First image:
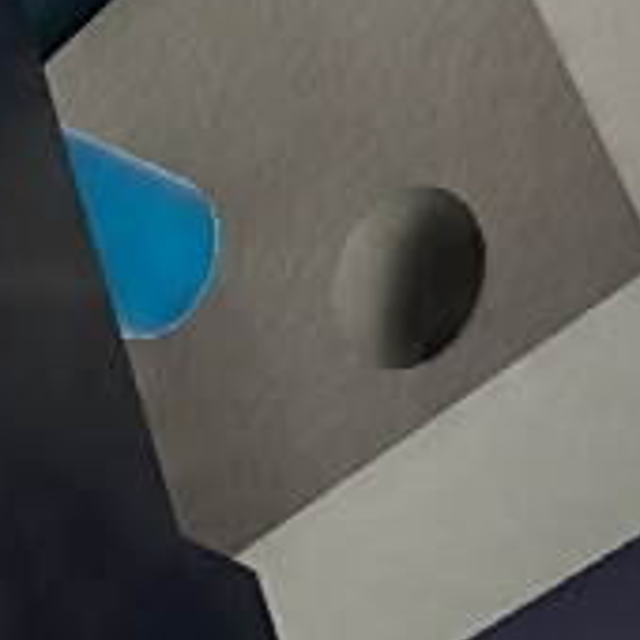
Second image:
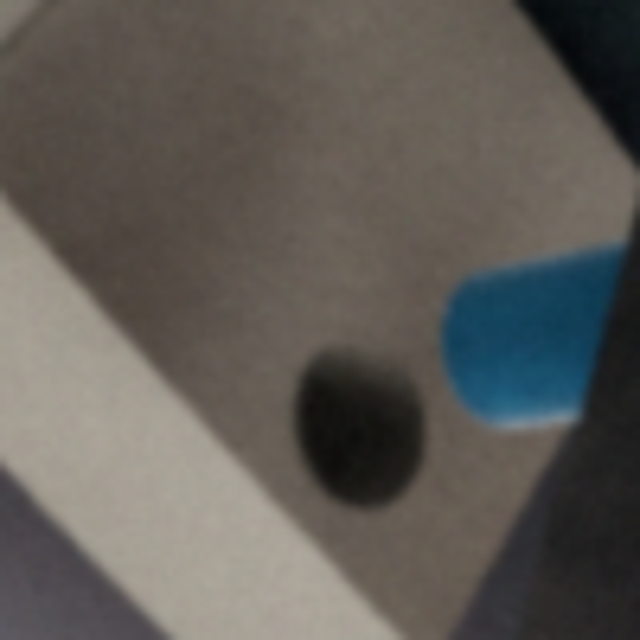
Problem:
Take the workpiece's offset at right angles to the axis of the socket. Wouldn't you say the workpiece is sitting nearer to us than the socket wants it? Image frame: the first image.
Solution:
No
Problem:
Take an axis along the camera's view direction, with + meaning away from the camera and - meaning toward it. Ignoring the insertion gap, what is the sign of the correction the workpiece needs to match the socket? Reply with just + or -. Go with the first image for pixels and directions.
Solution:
-
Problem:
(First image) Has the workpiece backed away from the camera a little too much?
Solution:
Yes
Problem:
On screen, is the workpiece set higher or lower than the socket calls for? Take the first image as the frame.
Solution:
lower
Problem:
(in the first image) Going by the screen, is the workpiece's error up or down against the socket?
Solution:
The error is down on the screen.
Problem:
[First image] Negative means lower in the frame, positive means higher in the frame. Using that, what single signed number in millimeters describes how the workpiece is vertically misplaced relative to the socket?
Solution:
-5.1 mm
